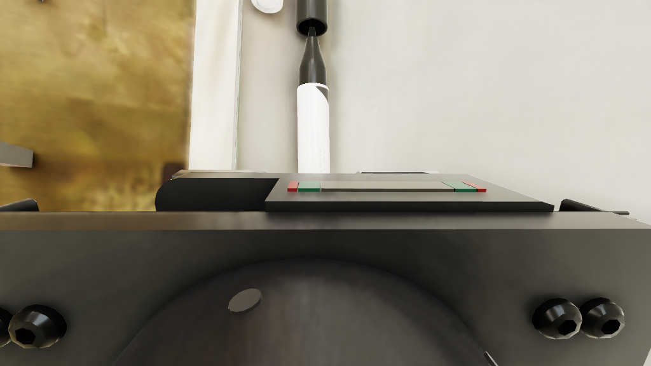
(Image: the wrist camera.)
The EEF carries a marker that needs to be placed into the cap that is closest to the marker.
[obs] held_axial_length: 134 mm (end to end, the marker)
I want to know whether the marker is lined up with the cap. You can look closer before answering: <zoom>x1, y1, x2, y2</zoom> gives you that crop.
<zoom>250, 0, 350, 100</zoom>
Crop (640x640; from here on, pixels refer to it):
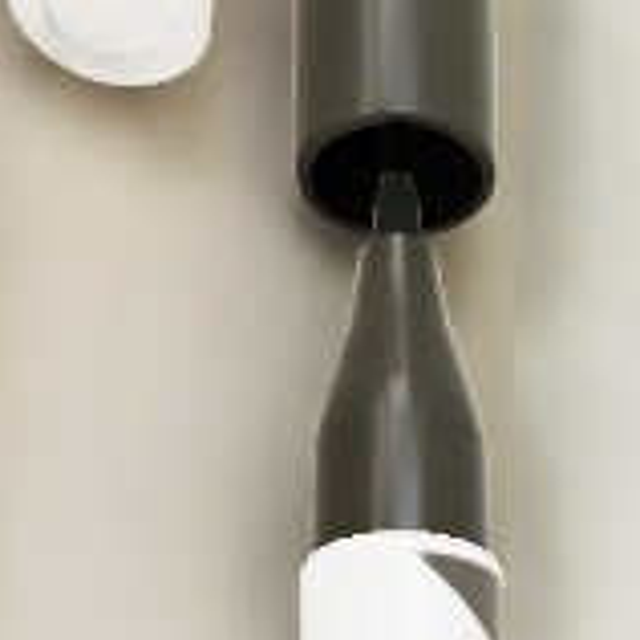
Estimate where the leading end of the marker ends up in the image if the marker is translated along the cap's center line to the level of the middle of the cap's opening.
(396, 160)
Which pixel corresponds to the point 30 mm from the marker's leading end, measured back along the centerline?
(401, 519)
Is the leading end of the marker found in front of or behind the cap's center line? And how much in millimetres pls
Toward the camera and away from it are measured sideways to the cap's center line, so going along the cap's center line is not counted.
In front, 2.8 mm
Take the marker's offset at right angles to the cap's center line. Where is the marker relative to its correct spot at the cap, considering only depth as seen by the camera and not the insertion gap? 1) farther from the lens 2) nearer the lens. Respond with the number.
2
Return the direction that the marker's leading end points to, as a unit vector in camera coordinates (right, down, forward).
[-0.01, -1.00, 0.01]
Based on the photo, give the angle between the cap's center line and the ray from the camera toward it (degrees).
58.6 degrees
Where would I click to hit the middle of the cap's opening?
(396, 180)
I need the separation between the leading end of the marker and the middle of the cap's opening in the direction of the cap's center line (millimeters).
0.8 mm
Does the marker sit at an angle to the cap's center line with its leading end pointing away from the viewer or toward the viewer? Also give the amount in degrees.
Away, 1.1 degrees
